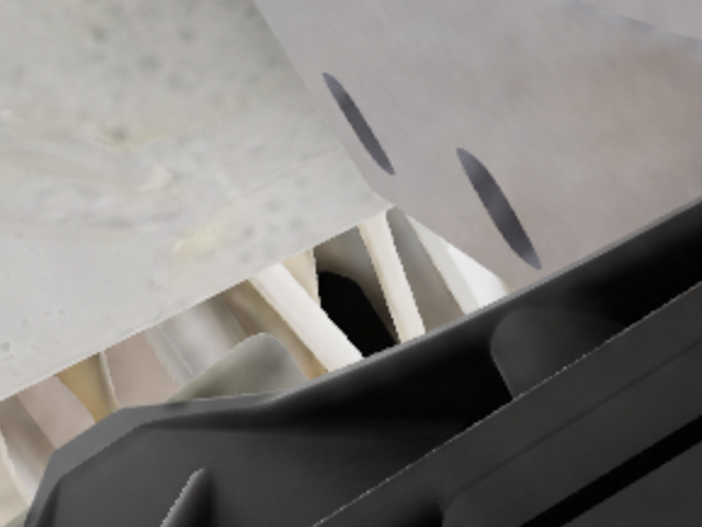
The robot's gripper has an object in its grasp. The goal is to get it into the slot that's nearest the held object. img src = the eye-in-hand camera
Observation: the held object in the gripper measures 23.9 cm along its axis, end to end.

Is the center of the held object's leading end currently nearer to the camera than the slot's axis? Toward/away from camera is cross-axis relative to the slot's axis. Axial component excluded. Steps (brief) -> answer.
Leading end at [302, 374], slot at [499, 209]
Gap along the axis ≈ 35.4 mm
Pushed straight in, it lands at [511, 203]
Its miss has a component of 13.5 px nearer to the camera
Scale that way ≈ 1.96 px/mm
Offset = 13.5 / 1.96 = 6.9 mm
So: Yes
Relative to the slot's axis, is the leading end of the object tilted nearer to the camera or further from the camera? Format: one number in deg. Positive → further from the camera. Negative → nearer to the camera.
1
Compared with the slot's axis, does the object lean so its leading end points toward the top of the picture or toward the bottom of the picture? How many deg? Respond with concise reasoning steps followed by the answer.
Leading end at [302, 374]
10 mm back along its center line: [240, 422]
If it were straight, that would be at [241, 424]
The difference has a component of 2.3 px toward the top of the picture
At about 7.99 px/mm, that's 2.3 / 7.99 = 0.3 mm
Its back end leans asin(0.3 / 10) = 2° that way, so its leading end points toward the bottom of the picture
So: Down, 2°
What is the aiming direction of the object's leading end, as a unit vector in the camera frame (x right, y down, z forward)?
[0.80, -0.59, 0.15]
